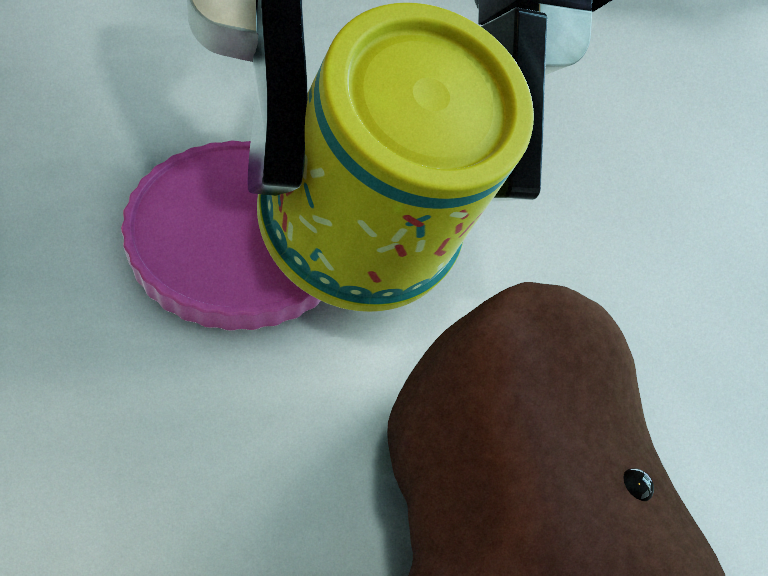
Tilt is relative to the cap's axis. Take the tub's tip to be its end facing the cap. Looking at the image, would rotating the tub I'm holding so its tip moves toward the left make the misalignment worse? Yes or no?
Yes
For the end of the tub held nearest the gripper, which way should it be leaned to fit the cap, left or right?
left
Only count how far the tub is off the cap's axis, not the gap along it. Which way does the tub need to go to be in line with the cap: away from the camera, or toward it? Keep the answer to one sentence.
It needs to go away from the camera.
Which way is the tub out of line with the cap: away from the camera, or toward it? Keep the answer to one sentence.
It is out of line toward the camera.
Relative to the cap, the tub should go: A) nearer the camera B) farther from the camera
B
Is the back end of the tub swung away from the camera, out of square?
No
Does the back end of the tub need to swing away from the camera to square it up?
Yes
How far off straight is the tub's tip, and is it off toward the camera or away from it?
13.4°, away from the camera
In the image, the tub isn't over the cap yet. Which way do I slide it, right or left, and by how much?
Left, 27.0 mm
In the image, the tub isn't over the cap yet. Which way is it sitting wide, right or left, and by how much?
Right, 27.0 mm
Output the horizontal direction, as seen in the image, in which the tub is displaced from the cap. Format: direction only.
right
